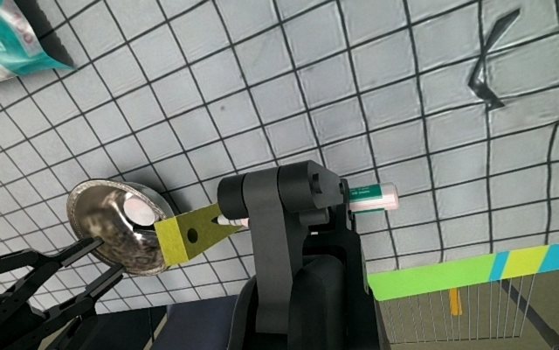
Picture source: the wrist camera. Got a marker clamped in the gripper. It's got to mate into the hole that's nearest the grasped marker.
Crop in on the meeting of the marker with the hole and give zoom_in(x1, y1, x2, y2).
zoom_in(150, 180, 250, 280)
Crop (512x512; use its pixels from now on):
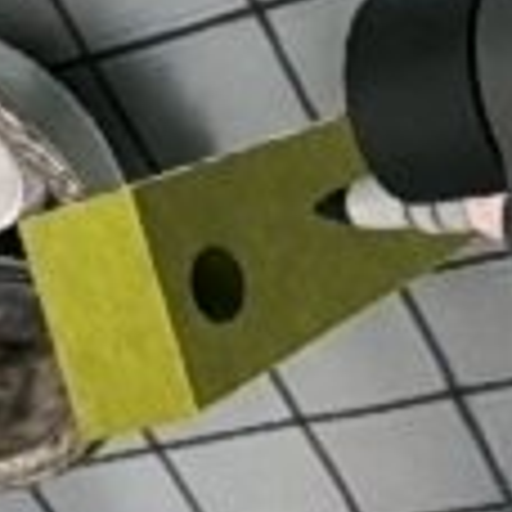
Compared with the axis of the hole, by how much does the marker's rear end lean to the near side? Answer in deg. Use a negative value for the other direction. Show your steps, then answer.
Leading end at (315,209)
10 mm back along its center line: (371,201)
If it were straight, that would be at (371,193)
The difference has a component of 0.9 px to the near side
At about 3.76 px/mm, that's 0.9 / 3.76 = 0.2 mm
Its rear end leans asin(0.2 / 10) = 1° that way, so its leading end points to the far side
So: +1
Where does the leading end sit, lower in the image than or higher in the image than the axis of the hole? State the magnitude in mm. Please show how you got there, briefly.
Leading end at (315,209), hole at (218,283)
Gap along the axis ≈ 24.4 mm
Pushed straight in, it lands at (187,246)
Its miss has a component of 44.4 px toward the top of the picture
Scale that way ≈ 6.37 px/mm
Offset = 44.4 / 6.37 = 7.0 mm
So: Higher, 7.0 mm
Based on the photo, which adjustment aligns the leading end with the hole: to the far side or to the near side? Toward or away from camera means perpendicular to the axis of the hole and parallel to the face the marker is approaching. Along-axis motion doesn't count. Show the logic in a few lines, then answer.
Leading end at (315,209), hole at (218,283)
Gap along the axis ≈ 24.4 mm
Pushed straight in, it lands at (187,246)
Its miss has a component of 22.4 px to the near side
Scale that way ≈ 4.38 px/mm
Offset = 22.4 / 4.38 = 5.1 mm
So: Far side
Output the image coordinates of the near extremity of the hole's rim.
(191,292)
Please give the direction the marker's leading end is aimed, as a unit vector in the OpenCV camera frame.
[-0.93, 0.18, 0.33]
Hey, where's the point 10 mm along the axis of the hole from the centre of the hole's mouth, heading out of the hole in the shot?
(269,269)
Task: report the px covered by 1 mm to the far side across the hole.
4.3
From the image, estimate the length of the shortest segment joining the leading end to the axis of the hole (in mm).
8.6 mm
